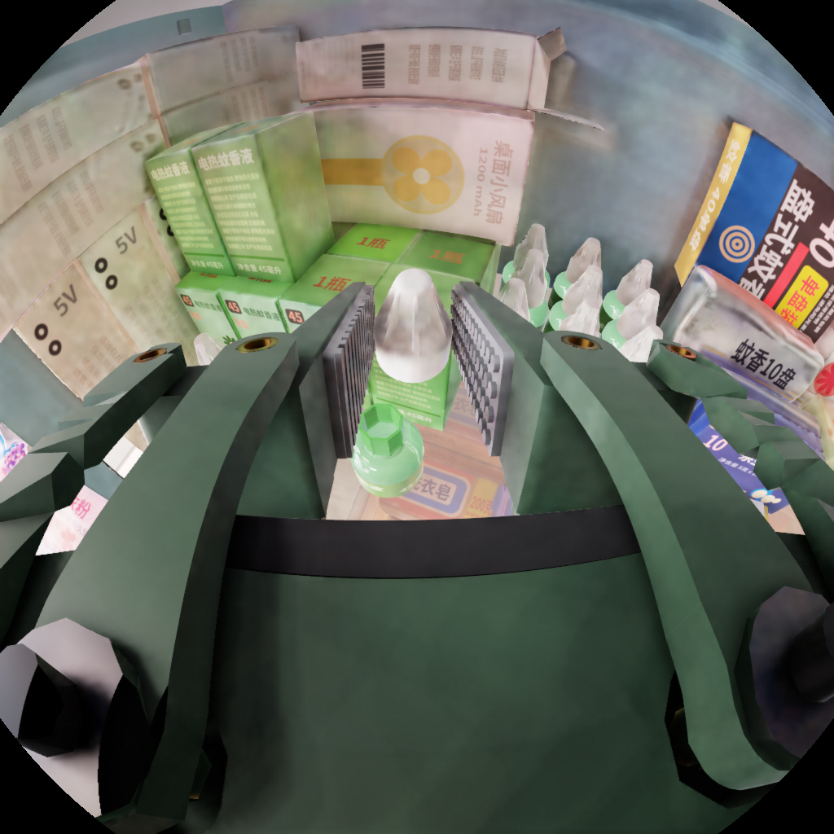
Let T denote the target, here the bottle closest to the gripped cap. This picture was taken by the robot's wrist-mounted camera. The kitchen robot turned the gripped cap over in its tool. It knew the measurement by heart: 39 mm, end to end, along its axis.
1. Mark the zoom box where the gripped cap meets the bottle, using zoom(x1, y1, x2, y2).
zoom(280, 230, 580, 530)
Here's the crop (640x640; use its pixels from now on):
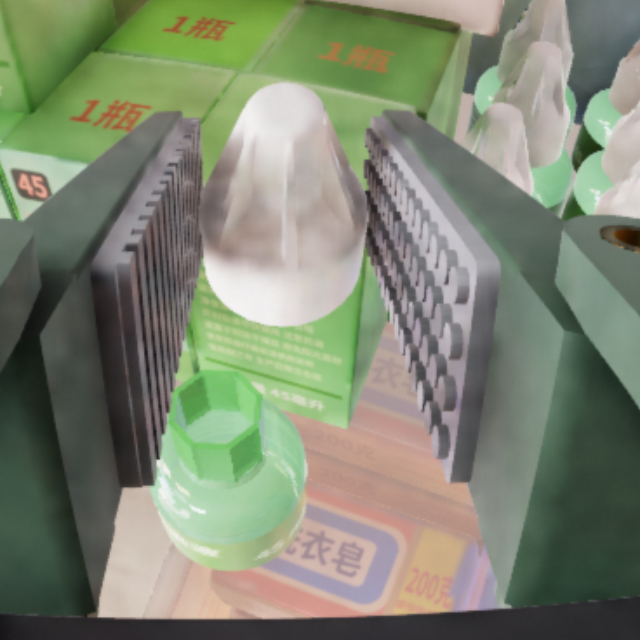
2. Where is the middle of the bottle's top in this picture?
[215, 408]
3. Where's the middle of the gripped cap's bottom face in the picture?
[282, 255]
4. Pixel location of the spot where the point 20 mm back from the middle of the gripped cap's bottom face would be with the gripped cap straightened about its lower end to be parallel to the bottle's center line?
[280, 168]
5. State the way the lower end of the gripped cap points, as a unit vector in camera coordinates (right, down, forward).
[-0.02, 0.32, 0.95]
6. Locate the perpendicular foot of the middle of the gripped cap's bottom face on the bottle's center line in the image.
[190, 272]
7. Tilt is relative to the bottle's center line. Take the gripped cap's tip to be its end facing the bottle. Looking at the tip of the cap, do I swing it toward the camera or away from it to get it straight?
Toward
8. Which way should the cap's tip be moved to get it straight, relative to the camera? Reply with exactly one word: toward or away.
toward
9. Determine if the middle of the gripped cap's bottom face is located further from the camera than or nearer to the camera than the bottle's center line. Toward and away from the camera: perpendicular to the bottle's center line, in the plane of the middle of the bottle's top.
further
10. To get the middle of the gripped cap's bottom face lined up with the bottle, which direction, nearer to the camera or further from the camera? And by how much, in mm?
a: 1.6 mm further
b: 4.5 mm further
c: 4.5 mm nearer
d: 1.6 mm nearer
d
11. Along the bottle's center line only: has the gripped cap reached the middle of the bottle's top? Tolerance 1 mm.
no
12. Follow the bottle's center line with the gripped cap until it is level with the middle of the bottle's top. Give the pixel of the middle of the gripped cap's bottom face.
[286, 394]
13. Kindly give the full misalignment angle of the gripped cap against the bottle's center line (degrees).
13°
